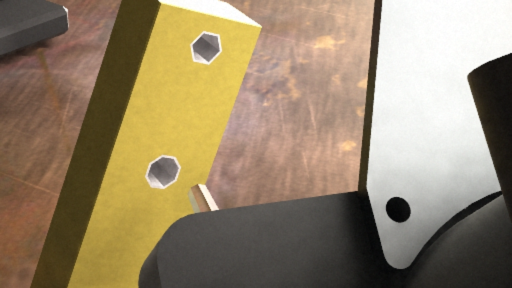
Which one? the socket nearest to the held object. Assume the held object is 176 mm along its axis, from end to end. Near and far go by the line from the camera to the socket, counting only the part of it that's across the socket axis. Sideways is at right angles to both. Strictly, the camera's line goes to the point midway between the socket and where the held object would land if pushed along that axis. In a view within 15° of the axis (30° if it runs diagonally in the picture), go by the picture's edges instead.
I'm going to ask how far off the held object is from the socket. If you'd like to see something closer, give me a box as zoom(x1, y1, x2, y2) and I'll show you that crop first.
zoom(140, 130, 240, 230)
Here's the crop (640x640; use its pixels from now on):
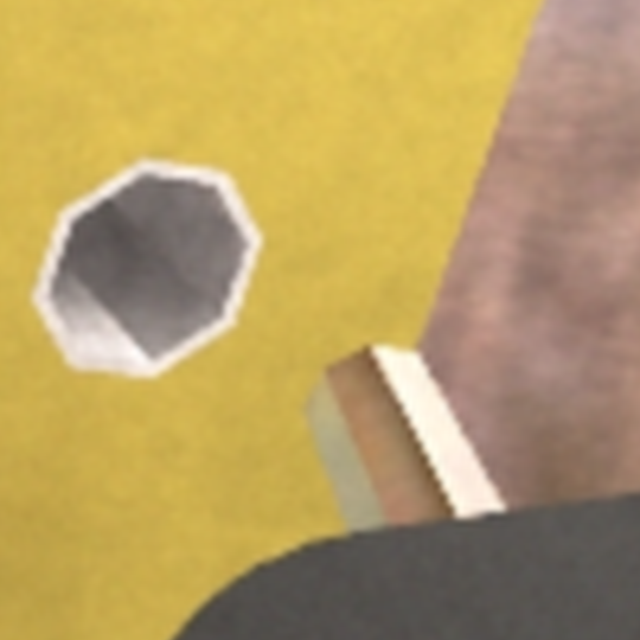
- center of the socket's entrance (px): [148, 269]
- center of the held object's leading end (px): [368, 398]
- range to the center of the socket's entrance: 30.4 cm
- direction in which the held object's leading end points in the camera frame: [-0.33, -0.59, 0.74]

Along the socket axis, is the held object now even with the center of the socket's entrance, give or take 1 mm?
no
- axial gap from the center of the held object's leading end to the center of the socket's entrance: 17 mm
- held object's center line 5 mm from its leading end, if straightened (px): [418, 450]
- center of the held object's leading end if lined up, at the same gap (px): [304, 440]
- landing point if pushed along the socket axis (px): [209, 229]

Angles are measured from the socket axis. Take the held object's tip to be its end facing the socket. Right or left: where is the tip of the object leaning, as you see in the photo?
right

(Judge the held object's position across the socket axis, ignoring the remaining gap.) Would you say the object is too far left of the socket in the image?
No

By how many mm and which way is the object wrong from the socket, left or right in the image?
3 mm right
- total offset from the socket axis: 3 mm
